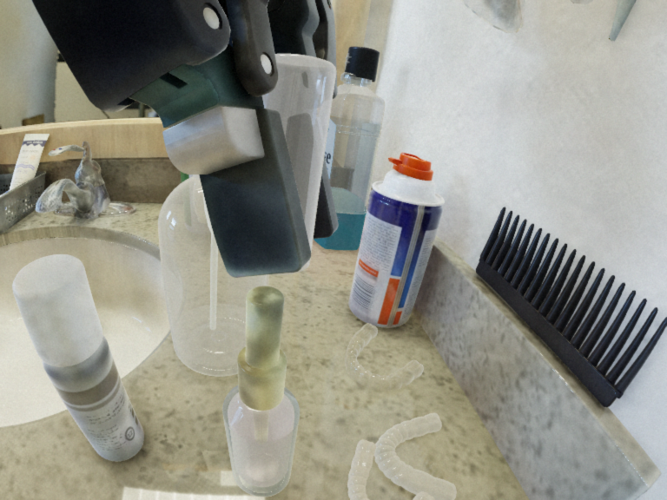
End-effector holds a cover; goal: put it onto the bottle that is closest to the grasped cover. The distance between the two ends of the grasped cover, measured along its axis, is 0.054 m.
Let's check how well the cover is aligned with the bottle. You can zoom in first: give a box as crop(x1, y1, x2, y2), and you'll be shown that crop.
crop(130, 110, 390, 370)
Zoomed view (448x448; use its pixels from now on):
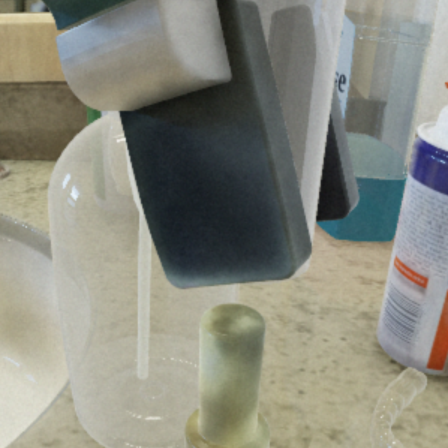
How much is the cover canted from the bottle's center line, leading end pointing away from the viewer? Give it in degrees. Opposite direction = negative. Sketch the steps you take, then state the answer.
If it were straight, the cover would be seen about 62° from end-on
It's seen about 66° from end-on
Its back end leans 66 - 62 = 4° away from the viewer, so its leading end points toward the viewer
So: -4
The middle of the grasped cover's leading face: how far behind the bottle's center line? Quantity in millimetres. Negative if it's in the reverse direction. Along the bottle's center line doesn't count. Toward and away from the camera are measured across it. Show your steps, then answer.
Leading end at (247, 255), bottle at (233, 318)
Gap along the axis ≈ 13.3 mm
Pushed straight on, it lands at (243, 321)
Its miss has a component of 1.9 px toward the viewer
Scale that way ≈ 3.19 px/mm
Offset = 1.9 / 3.19 = 0.6 mm
So: -0.6
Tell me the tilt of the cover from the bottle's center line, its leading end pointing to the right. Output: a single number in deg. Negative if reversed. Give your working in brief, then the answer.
Leading end at (247, 255)
30 mm back along its center line: (264, 72)
If it were straight, that would be at (264, 73)
The difference has a component of 0.1 px to the left
At about 6.73 px/mm, that's 0.1 / 6.73 = 0.0 mm
Its back end leans asin(0.0 / 30) = 0° that way
So: 0
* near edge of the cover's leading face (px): (246, 284)
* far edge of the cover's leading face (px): (248, 231)
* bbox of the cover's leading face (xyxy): [185, 230, 310, 284]
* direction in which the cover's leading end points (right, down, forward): [-0.14, 0.92, 0.37]
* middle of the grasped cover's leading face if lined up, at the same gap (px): (236, 252)
